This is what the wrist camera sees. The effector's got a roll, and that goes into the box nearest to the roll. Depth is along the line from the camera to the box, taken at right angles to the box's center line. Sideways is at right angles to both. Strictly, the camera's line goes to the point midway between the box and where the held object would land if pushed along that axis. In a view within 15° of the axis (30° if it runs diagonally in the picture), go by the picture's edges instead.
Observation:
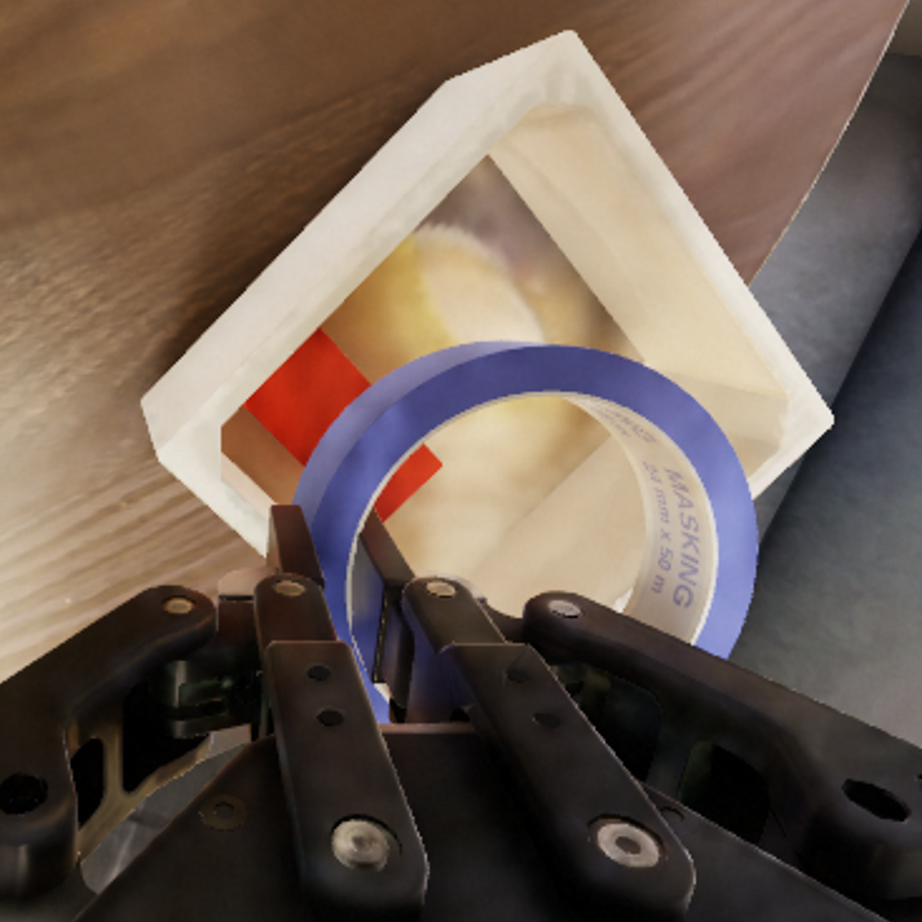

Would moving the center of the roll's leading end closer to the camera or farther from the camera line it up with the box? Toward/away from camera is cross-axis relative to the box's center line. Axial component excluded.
farther
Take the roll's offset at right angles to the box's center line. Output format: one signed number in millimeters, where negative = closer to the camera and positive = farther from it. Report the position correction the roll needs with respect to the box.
1.3
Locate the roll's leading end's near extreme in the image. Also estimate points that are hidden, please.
(315, 446)
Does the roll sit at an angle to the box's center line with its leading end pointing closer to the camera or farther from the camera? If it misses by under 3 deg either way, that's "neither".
farther
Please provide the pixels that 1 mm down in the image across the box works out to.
4.1
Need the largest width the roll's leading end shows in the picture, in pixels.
414 px
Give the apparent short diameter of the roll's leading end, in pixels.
378 px
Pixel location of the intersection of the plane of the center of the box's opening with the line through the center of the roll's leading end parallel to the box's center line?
(457, 523)
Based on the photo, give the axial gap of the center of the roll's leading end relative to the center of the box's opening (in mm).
16.0 mm
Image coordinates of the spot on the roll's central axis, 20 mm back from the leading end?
(527, 576)
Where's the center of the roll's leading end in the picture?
(487, 547)
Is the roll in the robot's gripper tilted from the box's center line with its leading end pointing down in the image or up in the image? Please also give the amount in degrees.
down, 2 deg
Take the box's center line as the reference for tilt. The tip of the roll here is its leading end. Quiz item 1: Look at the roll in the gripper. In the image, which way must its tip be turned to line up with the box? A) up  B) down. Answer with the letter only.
A
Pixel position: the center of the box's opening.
(520, 438)
